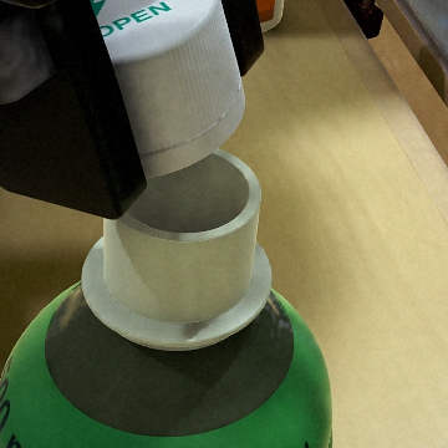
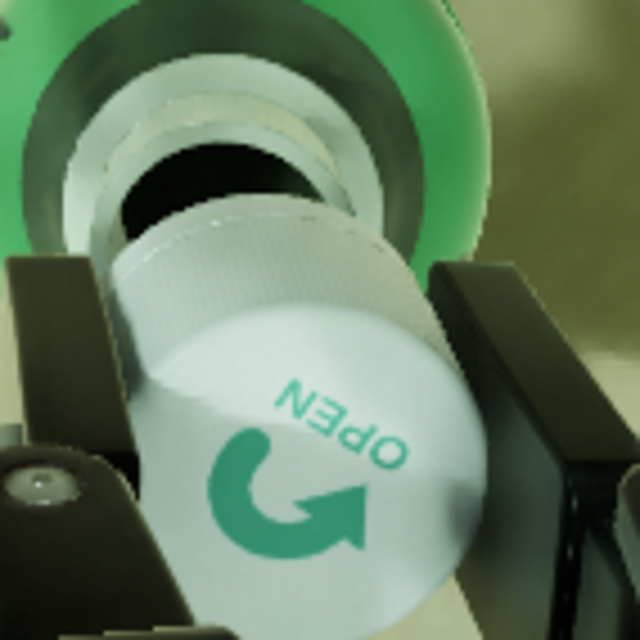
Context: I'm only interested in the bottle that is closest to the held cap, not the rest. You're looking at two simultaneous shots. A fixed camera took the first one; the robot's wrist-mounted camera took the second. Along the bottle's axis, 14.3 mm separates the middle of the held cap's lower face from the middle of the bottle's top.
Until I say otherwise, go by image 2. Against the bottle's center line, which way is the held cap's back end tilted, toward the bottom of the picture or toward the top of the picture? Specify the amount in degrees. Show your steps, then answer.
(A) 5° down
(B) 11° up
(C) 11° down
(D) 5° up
Leading end at (253, 361)
20 mm back along its center line: (296, 483)
If it were straight, that would be at (260, 432)
The difference has a component of 51.5 px toward the bottom of the picture
At about 13.08 px/mm, that's 51.5 / 13.08 = 3.9 mm
Its back end leans asin(3.9 / 20) = 11° that way, so its leading end points toward the top of the picture
Answer: C
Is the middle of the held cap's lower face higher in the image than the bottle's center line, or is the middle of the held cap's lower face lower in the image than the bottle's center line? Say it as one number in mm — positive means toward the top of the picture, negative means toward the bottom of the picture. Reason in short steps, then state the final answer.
Leading end at (253, 361), bottle at (224, 255)
Gap along the axis ≈ 14.3 mm
Pushed straight on, it lands at (248, 319)
Its miss has a component of 63.5 px toward the bottom of the picture
Scale that way ≈ 10.72 px/mm
Offset = 63.5 / 10.72 = 5.9 mm
Answer: -5.9
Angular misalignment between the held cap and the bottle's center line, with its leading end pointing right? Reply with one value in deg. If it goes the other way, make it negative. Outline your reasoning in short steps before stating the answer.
Leading end at (253, 361)
20 mm back along its center line: (296, 483)
If it were straight, that would be at (260, 432)
The difference has a component of 36.7 px right
At about 13.45 px/mm, that's 36.7 / 13.45 = 2.7 mm
Its back end leans asin(2.7 / 20) = 8° that way, so its leading end points left
Answer: -8
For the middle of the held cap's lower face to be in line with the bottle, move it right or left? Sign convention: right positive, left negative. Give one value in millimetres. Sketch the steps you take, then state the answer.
Leading end at (253, 361), bottle at (224, 255)
Gap along the axis ≈ 14.3 mm
Pushed straight on, it lands at (248, 319)
Its miss has a component of 25.1 px right
Scale that way ≈ 10.93 px/mm
Offset = 25.1 / 10.93 = 2.3 mm
Answer: -2.3
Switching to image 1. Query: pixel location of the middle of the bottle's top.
(184, 188)
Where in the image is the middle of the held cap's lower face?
(146, 114)
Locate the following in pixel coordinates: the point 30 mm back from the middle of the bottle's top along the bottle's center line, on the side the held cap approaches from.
(192, 35)
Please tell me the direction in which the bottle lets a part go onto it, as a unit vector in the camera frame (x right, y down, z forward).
[-0.22, 0.76, 0.62]
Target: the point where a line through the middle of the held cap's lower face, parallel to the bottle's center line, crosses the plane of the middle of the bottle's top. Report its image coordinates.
(144, 183)
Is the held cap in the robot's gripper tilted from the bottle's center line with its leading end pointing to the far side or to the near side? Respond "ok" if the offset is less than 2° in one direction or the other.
ok
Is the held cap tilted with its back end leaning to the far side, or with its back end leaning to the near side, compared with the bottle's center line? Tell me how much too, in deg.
Near side, 2°
